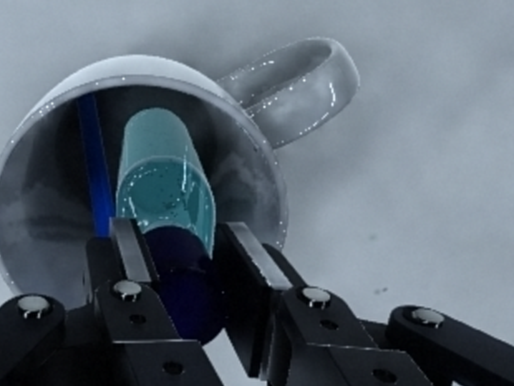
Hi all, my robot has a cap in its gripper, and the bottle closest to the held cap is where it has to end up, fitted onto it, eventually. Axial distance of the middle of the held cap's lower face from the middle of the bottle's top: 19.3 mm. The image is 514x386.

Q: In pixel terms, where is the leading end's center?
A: (167, 261)
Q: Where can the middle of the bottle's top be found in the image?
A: (165, 243)
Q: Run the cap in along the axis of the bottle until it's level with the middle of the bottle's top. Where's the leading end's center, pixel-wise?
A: (164, 234)
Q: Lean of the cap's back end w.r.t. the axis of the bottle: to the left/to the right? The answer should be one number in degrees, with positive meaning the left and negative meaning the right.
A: -4
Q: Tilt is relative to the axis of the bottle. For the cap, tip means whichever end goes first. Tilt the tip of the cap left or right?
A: Right
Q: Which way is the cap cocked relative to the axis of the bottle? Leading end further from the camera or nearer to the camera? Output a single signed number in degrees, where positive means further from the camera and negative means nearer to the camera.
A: -2
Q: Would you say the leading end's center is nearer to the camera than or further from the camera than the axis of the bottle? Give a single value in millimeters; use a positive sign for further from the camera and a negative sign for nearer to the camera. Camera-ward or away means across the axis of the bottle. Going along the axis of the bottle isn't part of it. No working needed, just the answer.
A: -2.9
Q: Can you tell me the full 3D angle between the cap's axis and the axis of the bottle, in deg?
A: 5 degrees
